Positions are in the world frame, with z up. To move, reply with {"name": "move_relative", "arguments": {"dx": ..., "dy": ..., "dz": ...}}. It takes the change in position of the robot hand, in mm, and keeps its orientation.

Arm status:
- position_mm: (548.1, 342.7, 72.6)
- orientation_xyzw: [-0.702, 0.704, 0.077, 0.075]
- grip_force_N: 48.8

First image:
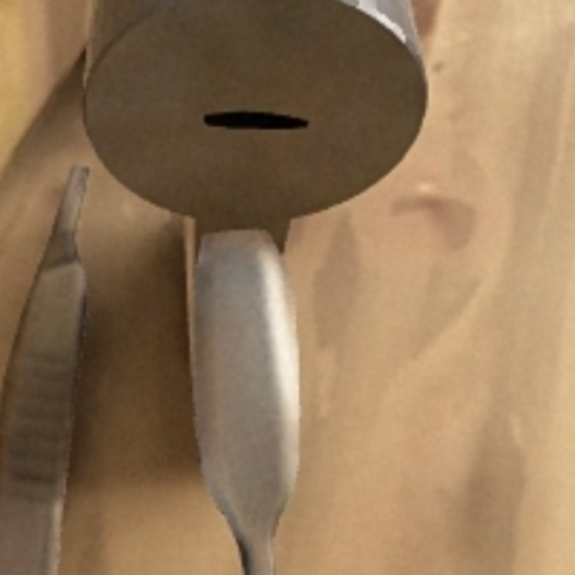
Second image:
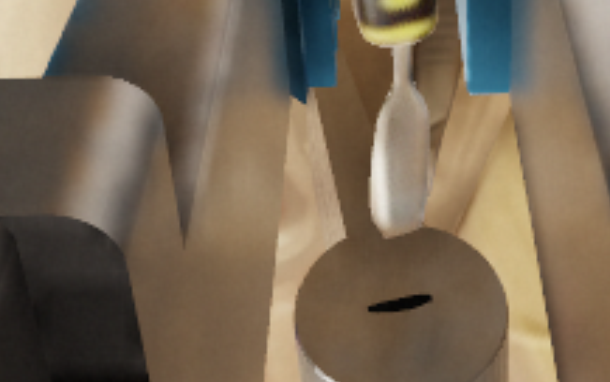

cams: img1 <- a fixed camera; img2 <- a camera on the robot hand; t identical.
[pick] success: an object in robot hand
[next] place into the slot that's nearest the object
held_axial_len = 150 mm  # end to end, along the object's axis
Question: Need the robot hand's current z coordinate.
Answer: 72.6

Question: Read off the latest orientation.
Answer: [-0.702, 0.704, 0.077, 0.075]
